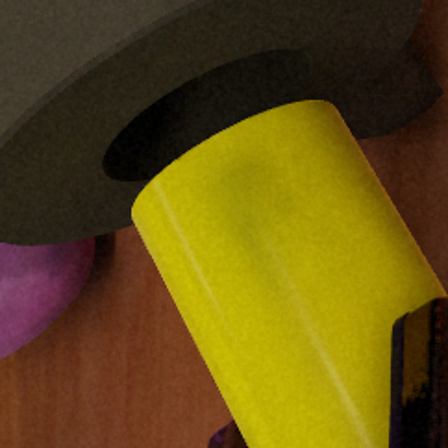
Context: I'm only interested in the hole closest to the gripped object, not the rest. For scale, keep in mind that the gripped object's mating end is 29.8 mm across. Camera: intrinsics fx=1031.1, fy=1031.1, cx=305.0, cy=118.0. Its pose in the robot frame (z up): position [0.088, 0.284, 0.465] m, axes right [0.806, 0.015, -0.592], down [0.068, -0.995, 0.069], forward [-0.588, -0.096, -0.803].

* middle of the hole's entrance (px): [210, 118]
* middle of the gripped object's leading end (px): [235, 162]
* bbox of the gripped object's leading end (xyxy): [130, 97, 334, 222]
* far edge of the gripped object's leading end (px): [249, 188]
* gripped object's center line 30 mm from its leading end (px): [349, 371]
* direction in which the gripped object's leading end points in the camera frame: [-0.48, -0.83, 0.28]
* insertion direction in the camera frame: [-0.48, -0.83, 0.29]
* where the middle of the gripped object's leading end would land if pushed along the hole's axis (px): [208, 114]

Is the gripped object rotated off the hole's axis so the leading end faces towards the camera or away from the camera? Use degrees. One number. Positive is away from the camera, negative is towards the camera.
0

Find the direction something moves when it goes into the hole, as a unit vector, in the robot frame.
[-0.61, 0.79, 0.00]

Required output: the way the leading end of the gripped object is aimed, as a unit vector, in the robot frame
[-0.61, 0.79, 0.00]

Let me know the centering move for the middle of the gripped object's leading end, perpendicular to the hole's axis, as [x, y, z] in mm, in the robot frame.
[-0.8, -0.6, -1.4]

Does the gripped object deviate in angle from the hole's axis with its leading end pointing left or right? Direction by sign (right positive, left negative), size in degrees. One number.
0
